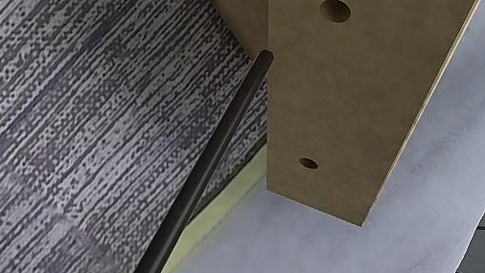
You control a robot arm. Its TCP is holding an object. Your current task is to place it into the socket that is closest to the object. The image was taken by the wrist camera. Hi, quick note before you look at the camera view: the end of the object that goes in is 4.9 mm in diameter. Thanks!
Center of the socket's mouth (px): [335, 11]
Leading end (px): [267, 53]
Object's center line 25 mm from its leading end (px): [214, 149]
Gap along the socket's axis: 12 mm
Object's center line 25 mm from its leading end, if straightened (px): [213, 149]
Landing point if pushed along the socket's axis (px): [292, 9]
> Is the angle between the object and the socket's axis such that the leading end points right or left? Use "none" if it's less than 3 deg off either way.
none
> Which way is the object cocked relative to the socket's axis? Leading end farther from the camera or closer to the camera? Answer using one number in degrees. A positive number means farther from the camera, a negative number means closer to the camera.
-0.3
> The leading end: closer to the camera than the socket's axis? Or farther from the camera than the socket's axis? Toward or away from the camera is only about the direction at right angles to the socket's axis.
Farther
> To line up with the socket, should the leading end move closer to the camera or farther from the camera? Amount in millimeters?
5 mm closer
